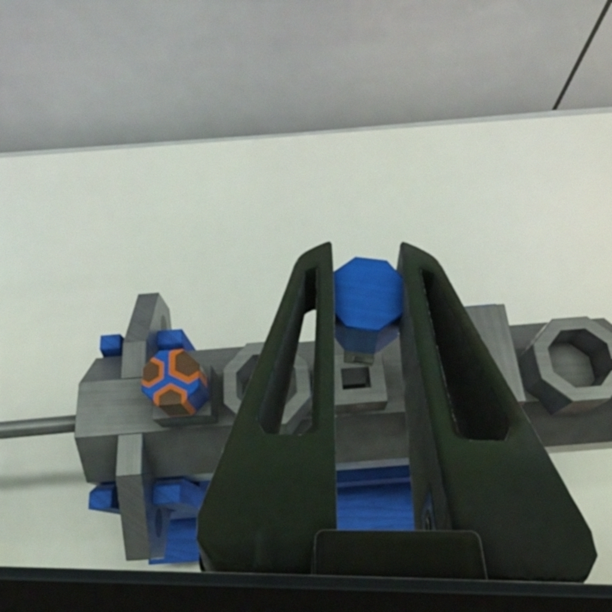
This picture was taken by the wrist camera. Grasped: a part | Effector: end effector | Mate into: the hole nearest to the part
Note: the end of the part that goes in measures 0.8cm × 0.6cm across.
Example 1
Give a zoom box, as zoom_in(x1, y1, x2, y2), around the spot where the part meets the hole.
zoom_in(310, 300, 430, 420)
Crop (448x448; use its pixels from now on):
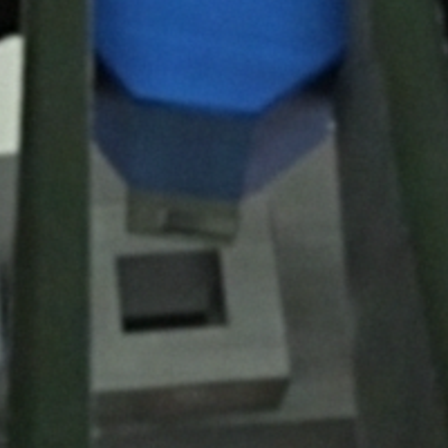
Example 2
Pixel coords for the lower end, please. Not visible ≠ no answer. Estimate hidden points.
[184, 202]
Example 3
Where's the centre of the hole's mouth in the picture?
[171, 290]
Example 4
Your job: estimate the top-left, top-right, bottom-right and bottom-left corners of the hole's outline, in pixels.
[113, 255], [220, 246], [230, 327], [121, 335]
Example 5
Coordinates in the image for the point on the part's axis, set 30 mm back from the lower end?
[202, 52]
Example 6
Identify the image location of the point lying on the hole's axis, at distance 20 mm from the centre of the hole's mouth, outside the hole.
[183, 215]
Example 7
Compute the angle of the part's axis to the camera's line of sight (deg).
17°
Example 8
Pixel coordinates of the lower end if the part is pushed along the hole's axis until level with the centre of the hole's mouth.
[172, 282]
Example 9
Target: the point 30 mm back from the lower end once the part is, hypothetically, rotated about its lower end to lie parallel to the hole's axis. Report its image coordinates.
[209, 47]
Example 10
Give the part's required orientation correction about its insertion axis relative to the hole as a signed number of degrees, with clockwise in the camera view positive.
-13°
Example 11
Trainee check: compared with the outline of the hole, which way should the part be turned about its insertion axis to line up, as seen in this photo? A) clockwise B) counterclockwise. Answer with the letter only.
B
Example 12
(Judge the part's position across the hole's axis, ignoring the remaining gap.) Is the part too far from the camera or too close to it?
Too far from the camera, by 0.7 mm.
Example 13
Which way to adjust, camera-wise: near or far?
Near.
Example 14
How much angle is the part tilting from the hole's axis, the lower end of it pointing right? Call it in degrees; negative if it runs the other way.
1
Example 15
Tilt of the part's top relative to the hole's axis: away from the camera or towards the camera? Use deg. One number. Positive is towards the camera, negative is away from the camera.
1
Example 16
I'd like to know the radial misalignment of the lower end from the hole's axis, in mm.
0.7 mm
